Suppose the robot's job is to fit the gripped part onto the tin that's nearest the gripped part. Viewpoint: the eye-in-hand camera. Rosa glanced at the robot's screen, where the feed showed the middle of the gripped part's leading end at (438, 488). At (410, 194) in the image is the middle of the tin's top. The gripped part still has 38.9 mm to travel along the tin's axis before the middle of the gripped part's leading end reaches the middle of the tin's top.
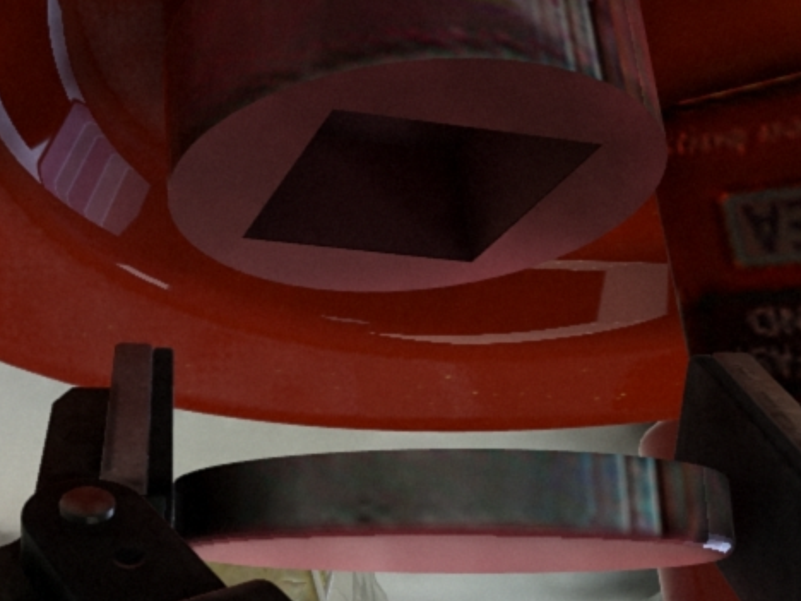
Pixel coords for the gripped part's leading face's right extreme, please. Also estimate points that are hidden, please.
(723, 486)

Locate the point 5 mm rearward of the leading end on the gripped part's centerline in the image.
(441, 530)

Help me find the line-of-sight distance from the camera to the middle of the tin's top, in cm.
17.5 cm

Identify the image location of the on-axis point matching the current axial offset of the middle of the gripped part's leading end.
(442, 479)

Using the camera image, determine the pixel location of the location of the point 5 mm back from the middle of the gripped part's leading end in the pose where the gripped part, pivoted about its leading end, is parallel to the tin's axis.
(443, 529)

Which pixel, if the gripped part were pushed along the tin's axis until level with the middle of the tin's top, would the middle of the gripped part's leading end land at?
(407, 207)

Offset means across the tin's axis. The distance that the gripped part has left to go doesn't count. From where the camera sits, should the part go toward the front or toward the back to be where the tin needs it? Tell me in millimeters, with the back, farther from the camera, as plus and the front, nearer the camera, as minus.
-3.8 mm

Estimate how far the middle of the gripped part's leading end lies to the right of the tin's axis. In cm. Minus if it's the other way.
-0.05

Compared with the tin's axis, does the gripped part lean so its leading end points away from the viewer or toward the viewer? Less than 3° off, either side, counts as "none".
Toward

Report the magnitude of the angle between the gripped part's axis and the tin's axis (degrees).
8.4°
